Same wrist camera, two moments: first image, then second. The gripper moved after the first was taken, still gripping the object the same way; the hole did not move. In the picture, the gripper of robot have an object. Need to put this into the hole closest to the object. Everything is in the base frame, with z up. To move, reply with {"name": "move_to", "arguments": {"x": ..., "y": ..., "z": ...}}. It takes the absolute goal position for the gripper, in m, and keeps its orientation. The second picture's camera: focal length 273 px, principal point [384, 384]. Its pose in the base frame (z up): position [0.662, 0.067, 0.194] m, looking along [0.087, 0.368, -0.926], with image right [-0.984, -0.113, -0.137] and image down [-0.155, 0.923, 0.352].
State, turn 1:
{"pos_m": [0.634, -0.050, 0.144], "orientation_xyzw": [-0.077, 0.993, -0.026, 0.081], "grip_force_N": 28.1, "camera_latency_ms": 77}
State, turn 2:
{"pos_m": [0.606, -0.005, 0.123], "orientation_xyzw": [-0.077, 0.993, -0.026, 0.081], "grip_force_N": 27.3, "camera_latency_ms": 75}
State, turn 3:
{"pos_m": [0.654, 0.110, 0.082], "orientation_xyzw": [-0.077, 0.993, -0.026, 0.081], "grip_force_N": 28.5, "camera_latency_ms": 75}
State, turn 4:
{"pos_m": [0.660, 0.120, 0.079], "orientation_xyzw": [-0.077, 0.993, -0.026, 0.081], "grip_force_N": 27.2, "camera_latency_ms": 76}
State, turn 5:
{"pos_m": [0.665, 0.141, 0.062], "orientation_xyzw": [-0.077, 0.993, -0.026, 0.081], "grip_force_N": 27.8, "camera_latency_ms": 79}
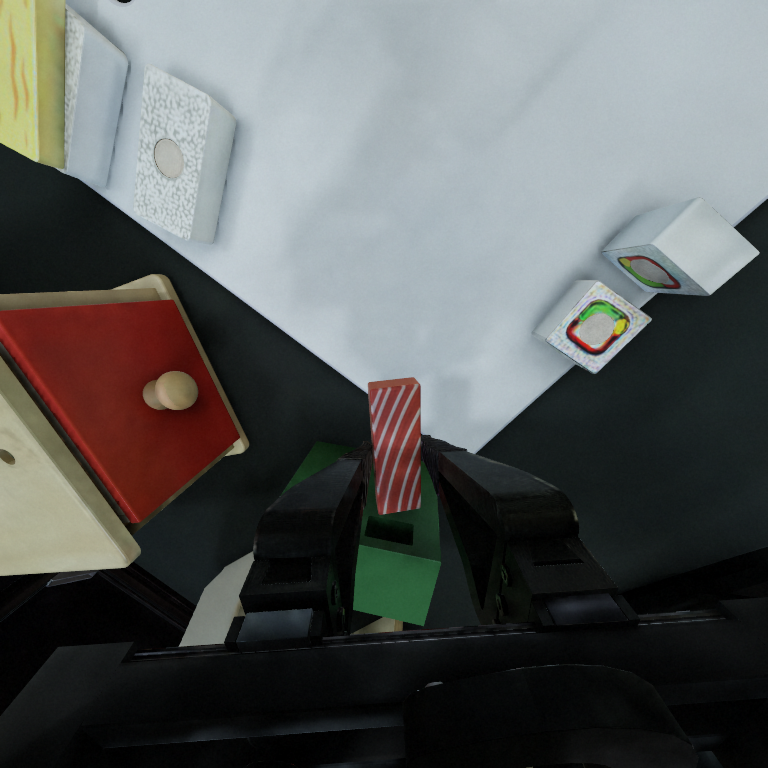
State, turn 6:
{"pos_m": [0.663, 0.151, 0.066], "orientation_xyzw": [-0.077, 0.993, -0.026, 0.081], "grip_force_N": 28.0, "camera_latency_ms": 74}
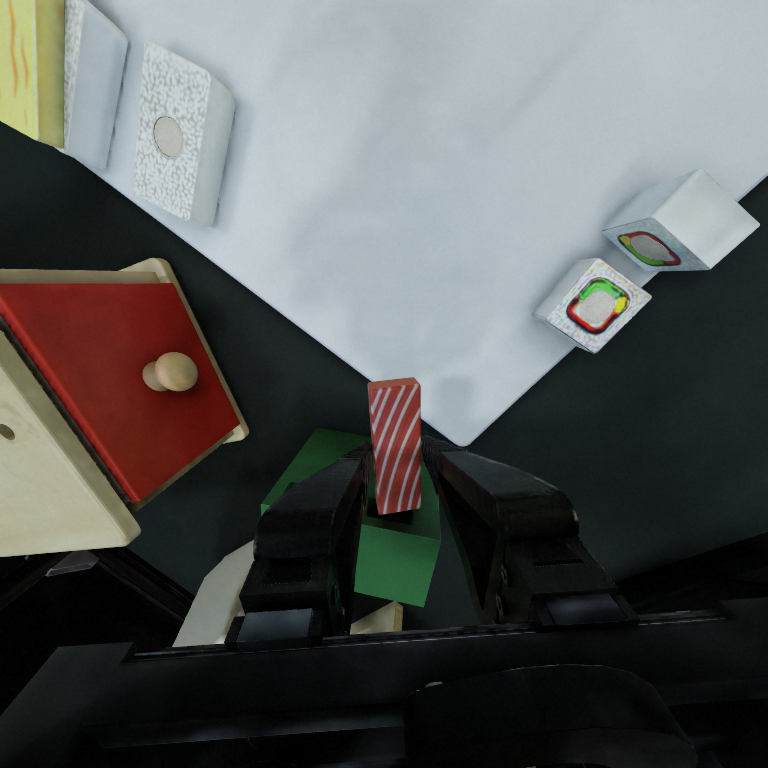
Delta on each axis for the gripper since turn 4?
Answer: [0.003, 0.031, -0.013]
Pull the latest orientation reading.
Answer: [-0.077, 0.993, -0.026, 0.081]
